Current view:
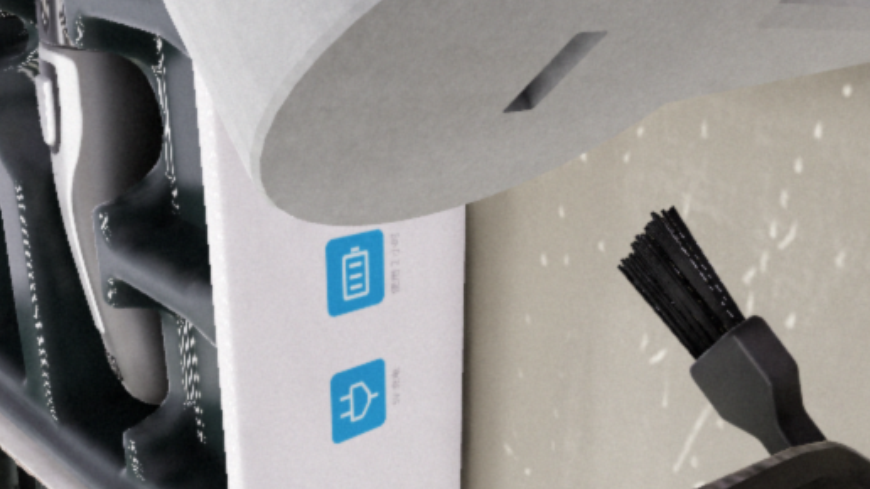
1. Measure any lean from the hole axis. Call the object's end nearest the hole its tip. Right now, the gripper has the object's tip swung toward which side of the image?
Left
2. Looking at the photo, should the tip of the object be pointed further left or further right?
It should be pointed further right.
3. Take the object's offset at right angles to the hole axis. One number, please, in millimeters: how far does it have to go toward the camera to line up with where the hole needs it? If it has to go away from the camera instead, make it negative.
+3 mm
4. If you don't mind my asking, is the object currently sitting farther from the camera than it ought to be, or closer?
farther
